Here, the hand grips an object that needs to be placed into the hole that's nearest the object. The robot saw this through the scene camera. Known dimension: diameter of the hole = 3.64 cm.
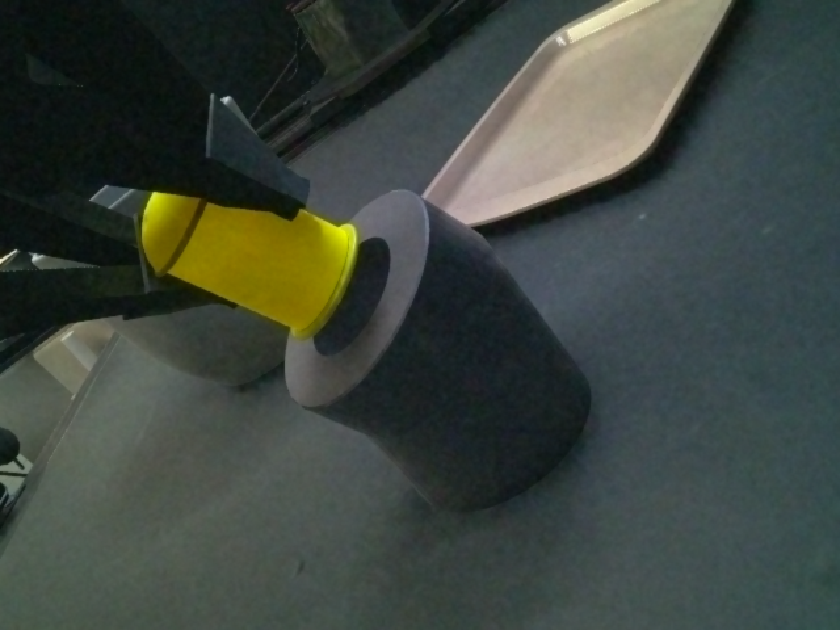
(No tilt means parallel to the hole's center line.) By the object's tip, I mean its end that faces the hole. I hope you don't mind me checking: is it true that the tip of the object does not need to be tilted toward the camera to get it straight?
Yes
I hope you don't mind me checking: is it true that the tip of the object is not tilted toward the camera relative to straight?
No
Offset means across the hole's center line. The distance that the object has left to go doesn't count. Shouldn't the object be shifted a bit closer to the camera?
No
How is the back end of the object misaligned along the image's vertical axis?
Tilted down
